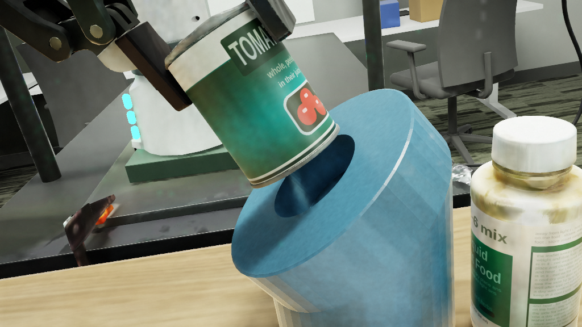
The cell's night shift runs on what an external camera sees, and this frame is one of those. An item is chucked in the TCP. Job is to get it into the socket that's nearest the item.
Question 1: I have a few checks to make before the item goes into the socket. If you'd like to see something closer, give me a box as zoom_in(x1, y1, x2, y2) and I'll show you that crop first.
zoom_in(170, 0, 440, 270)
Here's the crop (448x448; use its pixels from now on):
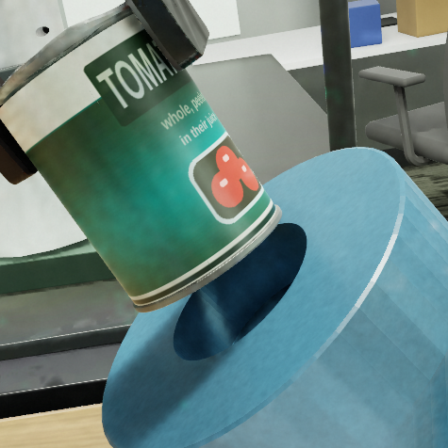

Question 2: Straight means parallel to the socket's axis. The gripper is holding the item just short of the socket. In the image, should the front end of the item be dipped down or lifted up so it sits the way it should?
up

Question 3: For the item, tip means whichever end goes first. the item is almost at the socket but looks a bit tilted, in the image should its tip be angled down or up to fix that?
its tip should be angled up.

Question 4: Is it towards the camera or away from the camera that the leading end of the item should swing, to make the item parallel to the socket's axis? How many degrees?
9 degrees away

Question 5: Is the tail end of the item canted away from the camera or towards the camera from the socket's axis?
Away

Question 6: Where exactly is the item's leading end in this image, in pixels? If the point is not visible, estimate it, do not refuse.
[208, 260]

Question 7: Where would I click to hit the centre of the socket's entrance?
[237, 289]

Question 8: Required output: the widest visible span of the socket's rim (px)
177

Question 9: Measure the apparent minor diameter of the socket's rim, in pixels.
72

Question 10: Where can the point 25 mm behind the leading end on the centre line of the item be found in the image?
[152, 179]

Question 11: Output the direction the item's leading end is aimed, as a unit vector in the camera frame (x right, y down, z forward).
[0.56, 0.80, 0.21]

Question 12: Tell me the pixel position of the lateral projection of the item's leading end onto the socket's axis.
[208, 261]

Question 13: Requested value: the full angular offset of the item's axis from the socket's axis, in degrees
14
